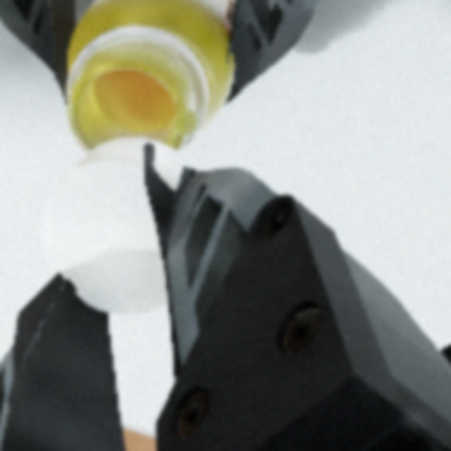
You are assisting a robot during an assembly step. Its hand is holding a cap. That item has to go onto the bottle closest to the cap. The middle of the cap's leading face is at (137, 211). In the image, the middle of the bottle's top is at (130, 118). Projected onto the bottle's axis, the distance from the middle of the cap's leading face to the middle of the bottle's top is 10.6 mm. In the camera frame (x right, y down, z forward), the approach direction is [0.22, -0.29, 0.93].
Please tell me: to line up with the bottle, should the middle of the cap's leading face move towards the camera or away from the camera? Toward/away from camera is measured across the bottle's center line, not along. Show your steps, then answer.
Leading end at (137, 211), bottle at (130, 118)
Gap along the axis ≈ 10.6 mm
Pushed straight on, it lands at (144, 189)
Its miss has a component of 60.7 px away from the camera
Scale that way ≈ 4.26 px/mm
Offset = 60.7 / 4.26 = 14.2 mm
Answer: Towards
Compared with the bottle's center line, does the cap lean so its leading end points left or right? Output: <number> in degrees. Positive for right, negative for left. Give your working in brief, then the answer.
Leading end at (137, 211)
10 mm back along its center line: (125, 227)
If it were straight, that would be at (130, 234)
The difference has a component of 6.7 px left
At about 5.19 px/mm, that's 6.7 / 5.19 = 1.3 mm
Its tail end leans asin(1.3 / 10) = 7° that way, so its leading end points right
Answer: 7
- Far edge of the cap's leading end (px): (112, 276)
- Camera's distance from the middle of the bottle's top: 18.9 cm
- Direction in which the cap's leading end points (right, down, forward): [0.31, -0.16, 0.94]
